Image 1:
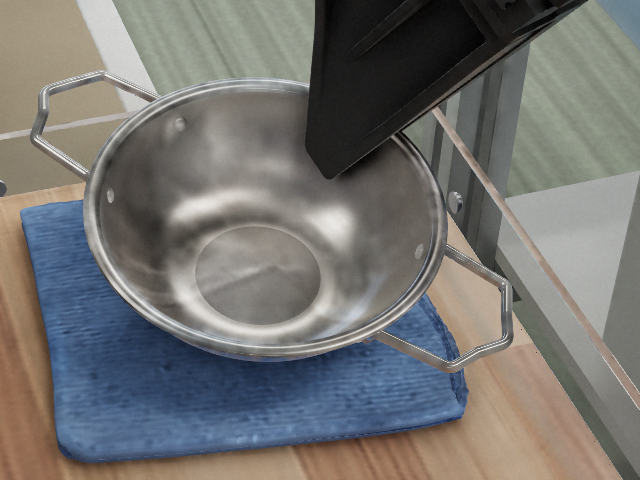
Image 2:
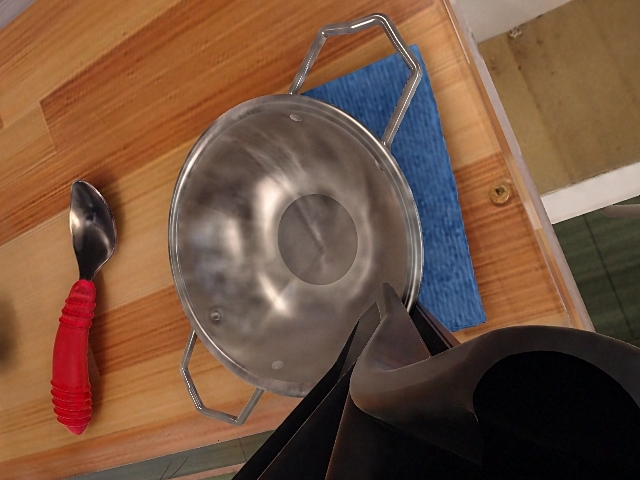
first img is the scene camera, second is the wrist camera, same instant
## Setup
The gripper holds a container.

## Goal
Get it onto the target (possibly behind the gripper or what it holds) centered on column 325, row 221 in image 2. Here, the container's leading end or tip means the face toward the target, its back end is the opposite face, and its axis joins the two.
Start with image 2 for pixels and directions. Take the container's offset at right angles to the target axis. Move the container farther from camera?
No
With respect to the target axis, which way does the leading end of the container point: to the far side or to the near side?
near side
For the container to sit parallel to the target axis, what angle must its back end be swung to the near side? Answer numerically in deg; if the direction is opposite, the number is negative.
9
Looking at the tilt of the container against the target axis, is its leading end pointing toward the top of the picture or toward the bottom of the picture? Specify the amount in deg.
1 degree up
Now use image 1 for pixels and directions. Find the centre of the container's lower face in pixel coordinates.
(257, 275)
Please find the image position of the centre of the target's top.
(232, 300)
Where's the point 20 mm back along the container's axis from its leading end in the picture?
(263, 229)
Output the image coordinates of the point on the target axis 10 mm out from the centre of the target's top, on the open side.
(233, 274)
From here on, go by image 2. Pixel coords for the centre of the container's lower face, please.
(316, 239)
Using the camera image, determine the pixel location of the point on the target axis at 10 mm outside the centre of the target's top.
(316, 222)
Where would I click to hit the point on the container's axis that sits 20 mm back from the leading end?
(287, 246)
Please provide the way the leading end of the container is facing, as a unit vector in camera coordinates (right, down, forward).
[0.48, -0.11, 0.87]
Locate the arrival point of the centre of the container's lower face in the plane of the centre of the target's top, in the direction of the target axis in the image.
(324, 238)
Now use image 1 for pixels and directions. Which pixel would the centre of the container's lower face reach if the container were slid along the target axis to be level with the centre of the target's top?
(256, 302)
